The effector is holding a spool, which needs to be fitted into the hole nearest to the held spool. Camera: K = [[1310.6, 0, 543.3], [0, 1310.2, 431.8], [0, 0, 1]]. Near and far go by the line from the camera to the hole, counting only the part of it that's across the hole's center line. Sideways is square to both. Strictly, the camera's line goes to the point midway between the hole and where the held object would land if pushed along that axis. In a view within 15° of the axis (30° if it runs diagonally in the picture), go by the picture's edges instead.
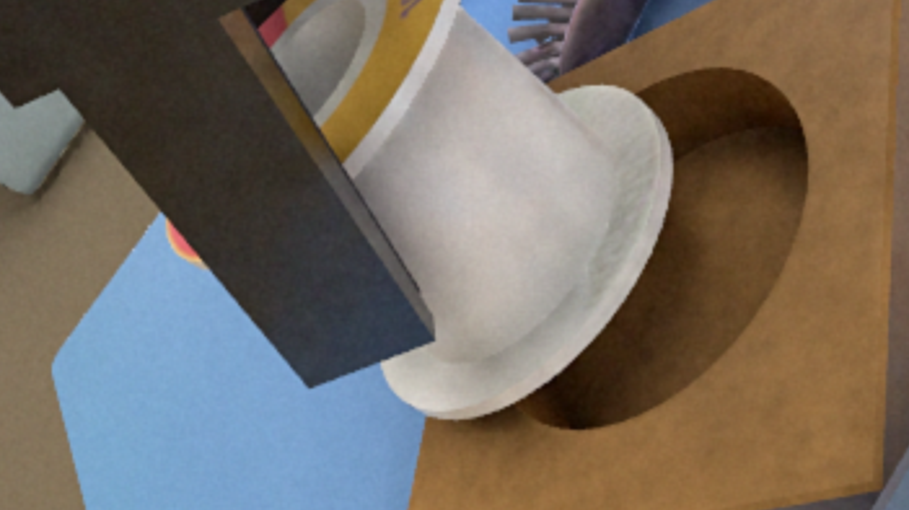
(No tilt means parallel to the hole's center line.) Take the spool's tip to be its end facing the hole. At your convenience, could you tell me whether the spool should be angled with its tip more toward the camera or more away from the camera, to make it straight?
Away

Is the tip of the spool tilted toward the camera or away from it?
toward

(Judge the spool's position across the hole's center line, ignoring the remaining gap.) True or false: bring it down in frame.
False

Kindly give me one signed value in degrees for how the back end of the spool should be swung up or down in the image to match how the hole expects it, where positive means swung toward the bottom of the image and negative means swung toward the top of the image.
+3.0°

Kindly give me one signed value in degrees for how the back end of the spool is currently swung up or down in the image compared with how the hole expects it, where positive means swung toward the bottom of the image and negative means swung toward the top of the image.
-3.0°

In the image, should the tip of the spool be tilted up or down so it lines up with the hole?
up

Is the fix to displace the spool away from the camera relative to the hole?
No

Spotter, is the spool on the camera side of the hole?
No
